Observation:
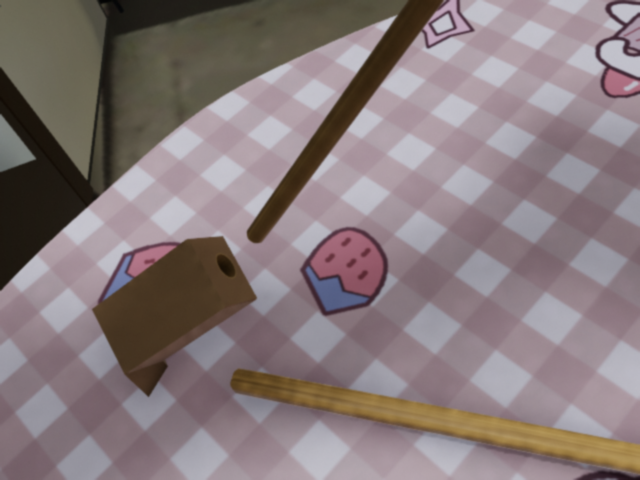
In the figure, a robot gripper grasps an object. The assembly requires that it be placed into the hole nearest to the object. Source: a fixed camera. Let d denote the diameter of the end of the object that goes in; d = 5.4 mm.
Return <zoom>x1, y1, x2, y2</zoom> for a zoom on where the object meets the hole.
<zoom>180, 120, 380, 320</zoom>
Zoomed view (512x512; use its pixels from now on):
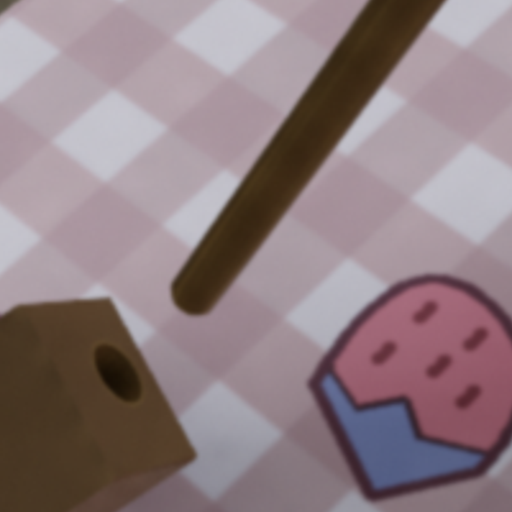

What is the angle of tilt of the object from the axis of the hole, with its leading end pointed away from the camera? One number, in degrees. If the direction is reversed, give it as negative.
9

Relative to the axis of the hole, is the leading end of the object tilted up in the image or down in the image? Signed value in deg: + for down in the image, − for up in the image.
16

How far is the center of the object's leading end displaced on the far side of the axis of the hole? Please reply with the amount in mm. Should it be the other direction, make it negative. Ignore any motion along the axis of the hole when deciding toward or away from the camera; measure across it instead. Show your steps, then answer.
Leading end at (187, 303), hole at (118, 373)
Gap along the axis ≈ 15.1 mm
Pushed straight in, it lands at (82, 377)
Its miss has a component of 31.9 px closer to the camera
Scale that way ≈ 4.59 px/mm
Offset = 31.9 / 4.59 = 6.9 mm
So: -6.9
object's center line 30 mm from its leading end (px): (343, 87)
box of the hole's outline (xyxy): [93, 343, 141, 402]
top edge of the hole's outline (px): (98, 344)
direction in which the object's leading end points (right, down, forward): [-0.54, 0.68, 0.50]
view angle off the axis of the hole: 61 deg
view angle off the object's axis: 57 deg
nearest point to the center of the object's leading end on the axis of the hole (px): (220, 301)
